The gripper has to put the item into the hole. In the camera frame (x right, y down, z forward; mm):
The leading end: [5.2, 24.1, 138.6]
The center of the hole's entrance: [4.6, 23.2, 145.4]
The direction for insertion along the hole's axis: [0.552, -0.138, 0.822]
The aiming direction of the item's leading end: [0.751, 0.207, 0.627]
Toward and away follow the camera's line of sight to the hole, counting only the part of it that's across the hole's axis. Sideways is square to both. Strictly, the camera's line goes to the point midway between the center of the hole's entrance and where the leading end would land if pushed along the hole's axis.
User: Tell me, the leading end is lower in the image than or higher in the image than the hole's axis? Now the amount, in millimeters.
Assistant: Lower, 2.1 mm
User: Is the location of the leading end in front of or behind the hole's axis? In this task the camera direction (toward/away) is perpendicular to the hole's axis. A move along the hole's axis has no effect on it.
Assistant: In front
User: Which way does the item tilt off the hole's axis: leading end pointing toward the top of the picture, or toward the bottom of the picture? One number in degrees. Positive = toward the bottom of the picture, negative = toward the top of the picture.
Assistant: 25
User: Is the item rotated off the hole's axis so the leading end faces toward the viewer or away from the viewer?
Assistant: Toward
